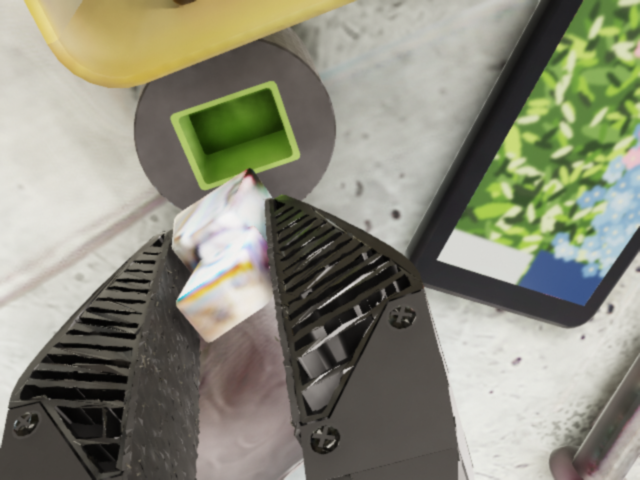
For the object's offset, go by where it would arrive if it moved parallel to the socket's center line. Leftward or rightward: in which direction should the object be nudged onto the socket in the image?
Rightward
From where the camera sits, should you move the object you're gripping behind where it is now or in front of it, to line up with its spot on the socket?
In front
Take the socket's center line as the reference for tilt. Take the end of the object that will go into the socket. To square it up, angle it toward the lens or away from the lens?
Toward the lens
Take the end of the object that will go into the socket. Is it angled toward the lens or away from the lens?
Away from the lens
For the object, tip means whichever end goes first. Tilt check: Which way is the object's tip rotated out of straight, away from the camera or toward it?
The tip is rotated 7° away from the camera.
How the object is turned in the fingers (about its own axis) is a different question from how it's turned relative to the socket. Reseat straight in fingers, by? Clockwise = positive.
+14°
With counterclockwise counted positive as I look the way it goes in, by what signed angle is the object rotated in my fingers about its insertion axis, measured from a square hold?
14°
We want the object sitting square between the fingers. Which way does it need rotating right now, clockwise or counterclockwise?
It needs rotating clockwise, by 14°.
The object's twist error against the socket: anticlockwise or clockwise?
The twist error is anticlockwise.
